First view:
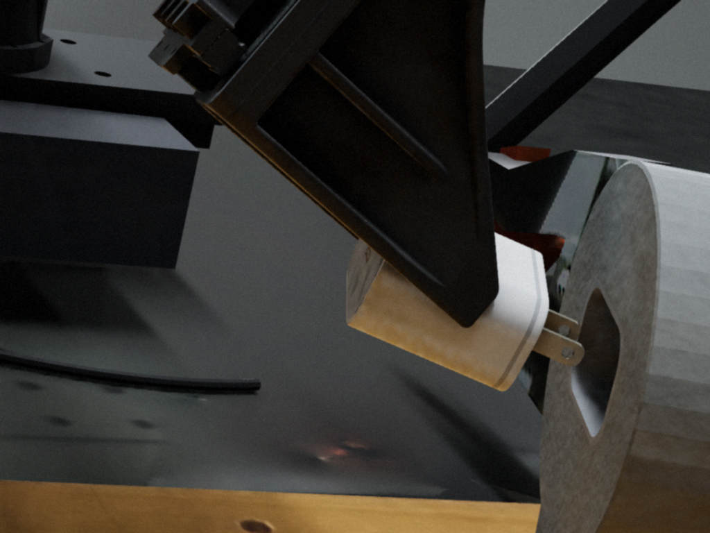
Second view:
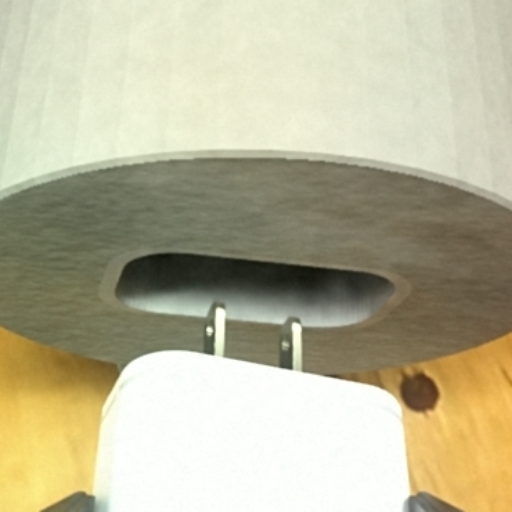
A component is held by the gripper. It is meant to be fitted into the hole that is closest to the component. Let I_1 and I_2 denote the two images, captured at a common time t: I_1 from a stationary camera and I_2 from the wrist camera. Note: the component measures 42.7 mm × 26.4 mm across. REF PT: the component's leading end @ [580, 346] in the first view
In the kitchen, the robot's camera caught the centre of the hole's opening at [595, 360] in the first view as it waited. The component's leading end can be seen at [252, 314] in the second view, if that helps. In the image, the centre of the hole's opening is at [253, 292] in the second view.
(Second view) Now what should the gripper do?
Swing the component's tail end 13° away from the camera, pivoting on its leading end. Roll it 6° counterclockwise, as seen from its tail end. Shift the component 3 mm away from the camera. Then guide it straight in.
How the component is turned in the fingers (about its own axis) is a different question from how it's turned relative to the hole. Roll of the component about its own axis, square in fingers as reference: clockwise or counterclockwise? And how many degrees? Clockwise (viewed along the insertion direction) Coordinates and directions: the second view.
Clockwise, 19°
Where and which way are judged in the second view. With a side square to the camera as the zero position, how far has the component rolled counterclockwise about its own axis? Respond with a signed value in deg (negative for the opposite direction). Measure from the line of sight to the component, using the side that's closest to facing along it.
-19
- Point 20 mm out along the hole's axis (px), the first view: [517, 347]
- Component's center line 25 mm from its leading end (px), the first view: [490, 307]
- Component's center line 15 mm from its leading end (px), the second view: [252, 403]
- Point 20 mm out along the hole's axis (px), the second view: [250, 420]
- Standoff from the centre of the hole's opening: 4 mm
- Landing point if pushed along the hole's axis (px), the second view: [253, 286]
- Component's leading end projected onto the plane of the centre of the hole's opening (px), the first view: [597, 349]
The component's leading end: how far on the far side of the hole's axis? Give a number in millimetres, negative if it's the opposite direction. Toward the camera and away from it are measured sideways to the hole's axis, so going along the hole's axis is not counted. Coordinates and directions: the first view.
0
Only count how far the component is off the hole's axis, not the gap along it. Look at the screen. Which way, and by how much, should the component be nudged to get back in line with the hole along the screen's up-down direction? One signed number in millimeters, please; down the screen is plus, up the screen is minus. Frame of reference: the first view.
+3 mm
